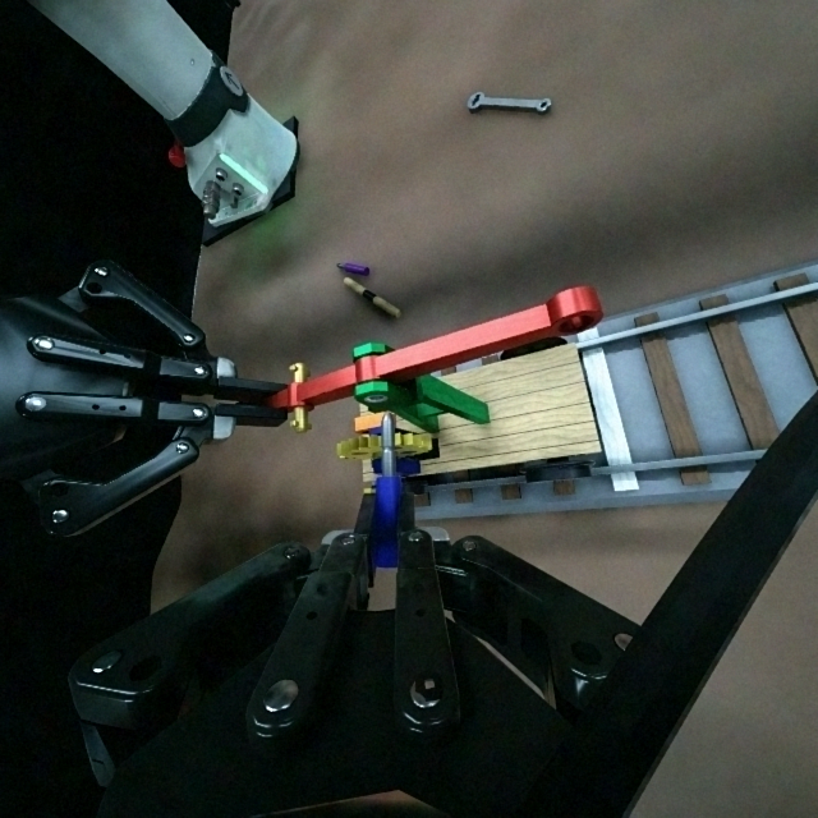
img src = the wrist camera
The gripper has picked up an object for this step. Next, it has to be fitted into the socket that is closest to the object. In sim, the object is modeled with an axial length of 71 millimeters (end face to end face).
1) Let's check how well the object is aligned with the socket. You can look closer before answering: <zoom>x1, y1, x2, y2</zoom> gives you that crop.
<zoom>310, 370, 440, 500</zoom>
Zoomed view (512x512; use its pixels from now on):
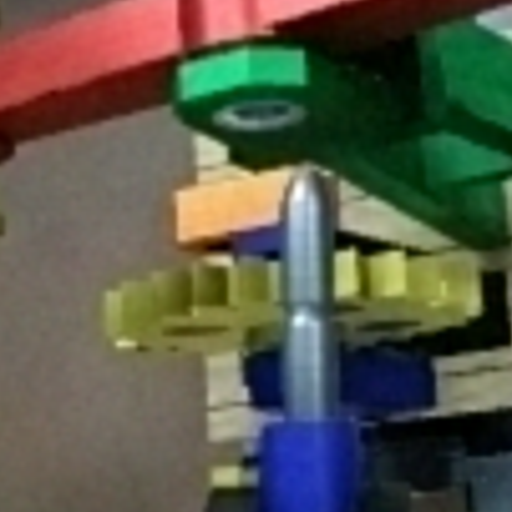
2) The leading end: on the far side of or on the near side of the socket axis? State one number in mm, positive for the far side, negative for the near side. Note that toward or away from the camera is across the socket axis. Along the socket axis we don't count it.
2.7
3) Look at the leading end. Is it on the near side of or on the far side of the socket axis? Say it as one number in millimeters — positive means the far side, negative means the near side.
2.7
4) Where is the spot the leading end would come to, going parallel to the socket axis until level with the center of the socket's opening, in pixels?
x=301, y=118
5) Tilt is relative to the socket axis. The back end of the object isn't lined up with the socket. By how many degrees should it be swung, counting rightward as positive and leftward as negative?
+3.0°
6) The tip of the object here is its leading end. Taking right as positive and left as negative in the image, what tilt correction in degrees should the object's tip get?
-3.0°
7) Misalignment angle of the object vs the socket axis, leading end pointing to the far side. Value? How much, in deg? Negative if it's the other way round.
-1.2
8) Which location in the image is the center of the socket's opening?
x=259, y=115
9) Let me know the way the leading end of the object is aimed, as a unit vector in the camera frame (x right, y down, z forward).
[-0.03, -0.97, 0.25]
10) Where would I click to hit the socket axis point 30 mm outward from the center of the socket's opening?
x=274, y=345
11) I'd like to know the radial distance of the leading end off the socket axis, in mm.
6.0 mm
